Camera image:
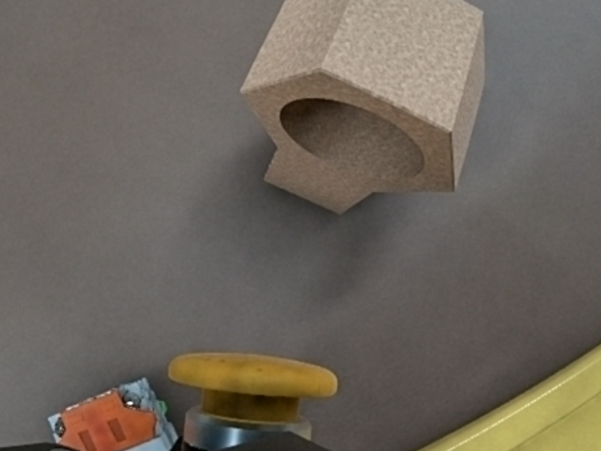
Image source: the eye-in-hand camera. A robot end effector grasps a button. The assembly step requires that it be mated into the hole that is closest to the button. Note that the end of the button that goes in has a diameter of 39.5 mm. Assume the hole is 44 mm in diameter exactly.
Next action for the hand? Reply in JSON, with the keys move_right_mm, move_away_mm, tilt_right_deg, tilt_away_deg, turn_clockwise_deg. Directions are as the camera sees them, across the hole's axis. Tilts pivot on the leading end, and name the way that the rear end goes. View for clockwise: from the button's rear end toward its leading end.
{"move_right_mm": 2.6, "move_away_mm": 13.7, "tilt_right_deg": -17, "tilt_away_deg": -1, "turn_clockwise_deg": 0}
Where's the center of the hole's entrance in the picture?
(350, 142)
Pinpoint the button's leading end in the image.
(255, 354)
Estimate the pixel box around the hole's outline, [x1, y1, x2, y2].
[279, 97, 424, 180]
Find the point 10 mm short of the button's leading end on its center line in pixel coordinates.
(250, 396)
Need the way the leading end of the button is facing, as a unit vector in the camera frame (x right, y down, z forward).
[0.09, -0.97, 0.22]
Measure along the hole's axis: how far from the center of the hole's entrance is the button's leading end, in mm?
64.6 mm
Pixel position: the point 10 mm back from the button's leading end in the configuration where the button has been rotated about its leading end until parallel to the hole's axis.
(238, 393)
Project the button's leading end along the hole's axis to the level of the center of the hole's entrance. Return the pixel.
(349, 119)
